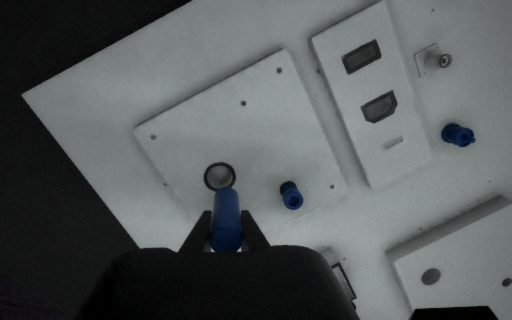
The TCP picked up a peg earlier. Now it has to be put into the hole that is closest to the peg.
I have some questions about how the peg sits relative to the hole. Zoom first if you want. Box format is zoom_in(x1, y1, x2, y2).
zoom_in(140, 130, 280, 270)
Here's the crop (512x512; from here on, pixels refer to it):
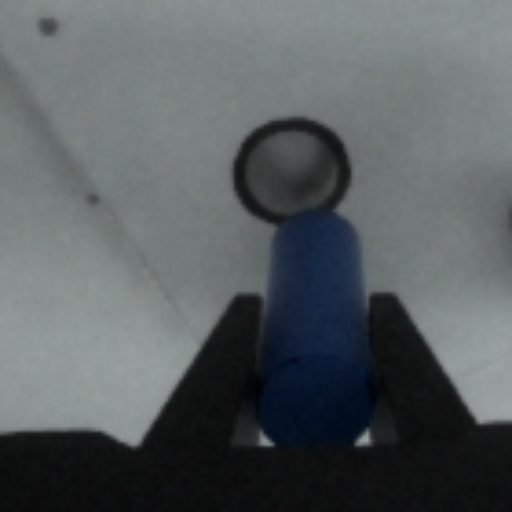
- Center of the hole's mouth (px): (291, 174)
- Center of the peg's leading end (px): (316, 250)
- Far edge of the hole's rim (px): (293, 216)
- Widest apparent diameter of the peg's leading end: 92 px
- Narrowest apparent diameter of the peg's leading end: 83 px
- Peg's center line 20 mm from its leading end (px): (315, 302)
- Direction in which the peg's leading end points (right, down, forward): [-0.09, -0.30, 0.95]
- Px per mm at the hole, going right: 5.4
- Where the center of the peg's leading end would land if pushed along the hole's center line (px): (314, 216)
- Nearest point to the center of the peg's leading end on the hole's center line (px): (291, 205)
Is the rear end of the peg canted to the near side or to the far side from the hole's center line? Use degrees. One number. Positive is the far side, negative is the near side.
-0.6
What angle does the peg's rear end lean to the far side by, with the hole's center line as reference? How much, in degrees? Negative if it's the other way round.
-0.6
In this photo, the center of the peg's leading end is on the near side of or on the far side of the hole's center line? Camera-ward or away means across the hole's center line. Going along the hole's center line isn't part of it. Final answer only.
Far side
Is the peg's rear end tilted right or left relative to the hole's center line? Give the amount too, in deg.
1.3° left
